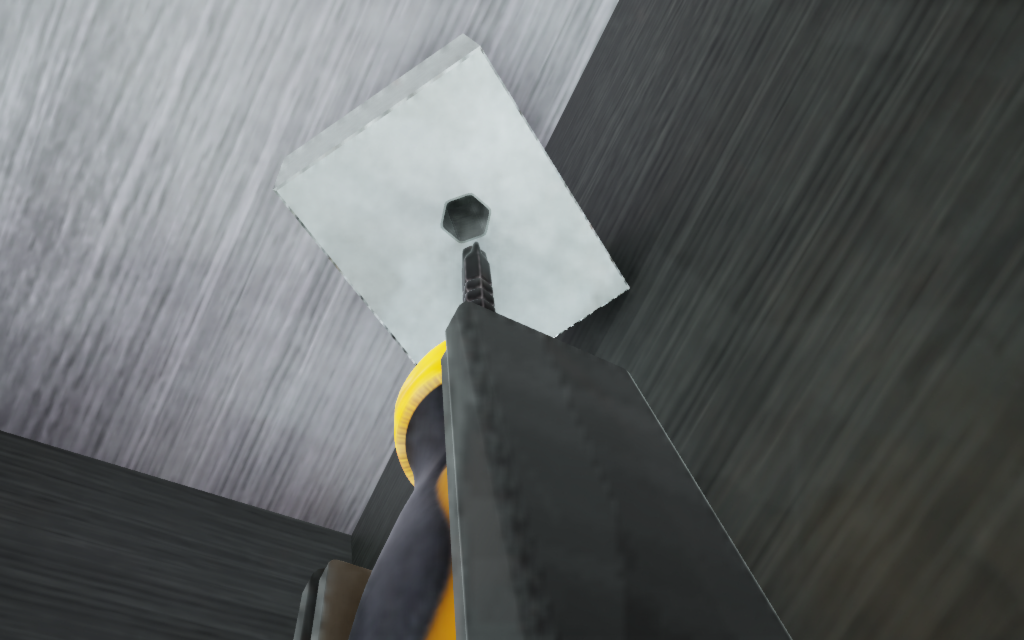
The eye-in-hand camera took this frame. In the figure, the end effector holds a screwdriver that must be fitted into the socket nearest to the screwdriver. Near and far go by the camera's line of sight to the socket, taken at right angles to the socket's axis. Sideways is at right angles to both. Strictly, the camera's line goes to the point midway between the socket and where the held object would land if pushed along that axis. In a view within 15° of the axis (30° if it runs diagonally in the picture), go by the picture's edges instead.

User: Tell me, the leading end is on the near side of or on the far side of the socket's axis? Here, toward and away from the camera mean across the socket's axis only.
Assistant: far side
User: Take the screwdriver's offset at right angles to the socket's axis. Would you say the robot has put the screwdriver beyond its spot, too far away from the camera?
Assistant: Yes
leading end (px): (473, 246)
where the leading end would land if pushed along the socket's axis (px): (466, 228)
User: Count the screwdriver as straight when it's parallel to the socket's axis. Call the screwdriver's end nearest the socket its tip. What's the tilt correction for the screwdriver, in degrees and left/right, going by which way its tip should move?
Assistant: 6° left
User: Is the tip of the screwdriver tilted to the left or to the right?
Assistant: The tip is tilted to the right.
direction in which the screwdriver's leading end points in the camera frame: [-0.07, -0.41, 0.91]
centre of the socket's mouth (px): (465, 218)
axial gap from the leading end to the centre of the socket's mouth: 13.3 mm
